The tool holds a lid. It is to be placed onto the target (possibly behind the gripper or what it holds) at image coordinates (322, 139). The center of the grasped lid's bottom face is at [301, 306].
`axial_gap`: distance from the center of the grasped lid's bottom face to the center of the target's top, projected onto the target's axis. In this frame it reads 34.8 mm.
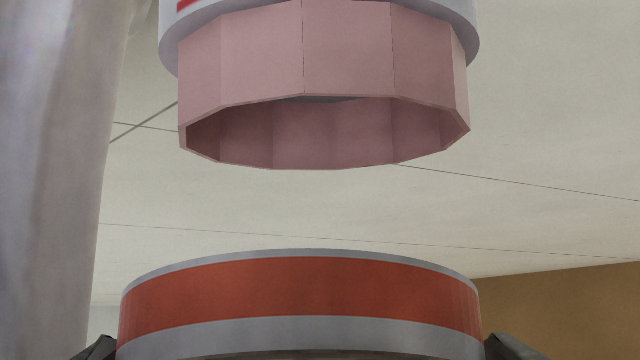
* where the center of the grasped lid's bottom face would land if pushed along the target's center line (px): [296, 134]
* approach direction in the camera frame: [-0.03, -0.98, 0.21]
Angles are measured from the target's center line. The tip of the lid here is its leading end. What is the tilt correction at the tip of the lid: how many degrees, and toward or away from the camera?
13° toward the camera
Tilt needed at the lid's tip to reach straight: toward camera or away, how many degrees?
Toward, 13°
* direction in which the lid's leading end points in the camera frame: [-0.02, -0.91, 0.42]
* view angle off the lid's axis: 75 degrees
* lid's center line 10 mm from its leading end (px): [302, 358]
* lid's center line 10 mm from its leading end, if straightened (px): [302, 359]
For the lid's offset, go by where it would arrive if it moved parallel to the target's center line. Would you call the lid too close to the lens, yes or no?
Yes
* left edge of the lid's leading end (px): [125, 310]
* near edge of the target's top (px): [324, 92]
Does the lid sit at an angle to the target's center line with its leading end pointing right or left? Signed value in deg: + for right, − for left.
0
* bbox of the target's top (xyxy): [177, 93, 468, 171]
